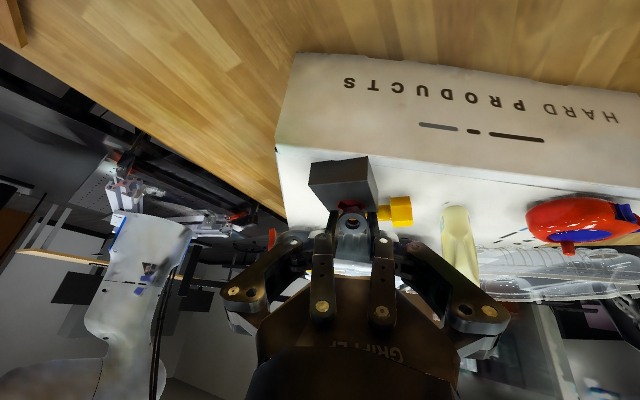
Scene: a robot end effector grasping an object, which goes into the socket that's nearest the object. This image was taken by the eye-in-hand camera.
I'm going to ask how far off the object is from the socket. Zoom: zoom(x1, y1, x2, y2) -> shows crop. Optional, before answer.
zoom(290, 160, 390, 260)
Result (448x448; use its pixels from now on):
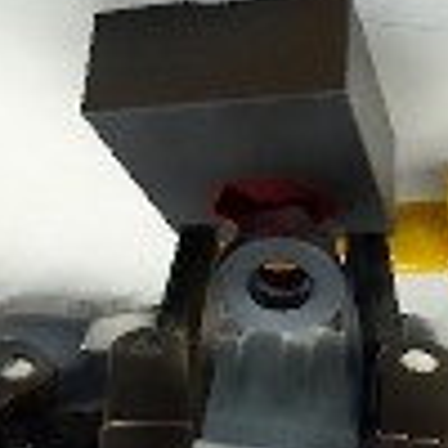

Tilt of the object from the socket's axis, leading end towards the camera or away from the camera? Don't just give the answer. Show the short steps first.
If it were straight, the object would be seen about 67° from end-on
It's seen about 41° from end-on
Its back end leans 67 - 41 = 26° towards the camera, so its leading end points away from the camera
Final answer: away

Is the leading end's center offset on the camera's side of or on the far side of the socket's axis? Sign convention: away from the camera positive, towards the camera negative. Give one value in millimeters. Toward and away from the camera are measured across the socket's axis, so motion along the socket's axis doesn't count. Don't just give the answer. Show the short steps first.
Leading end at [280, 245], socket at [272, 208]
Gap along the axis ≈ 6.3 mm
Pushed straight in, it lands at [282, 215]
Its miss has a component of 6.5 px away from the camera
Scale that way ≈ 2.13 px/mm
Offset = 6.5 / 2.13 = 3.1 mm
Final answer: 3.1

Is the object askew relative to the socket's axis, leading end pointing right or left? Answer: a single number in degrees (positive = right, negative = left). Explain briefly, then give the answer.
Leading end at [280, 245]
10 mm back along its center line: [280, 280]
If it were straight, that would be at [278, 294]
The difference has a component of 0.9 px right
At about 5.4 px/mm, that's 0.9 / 5.4 = 0.2 mm
Its back end leans asin(0.2 / 10) = 1° that way, so its leading end points left
Final answer: -1
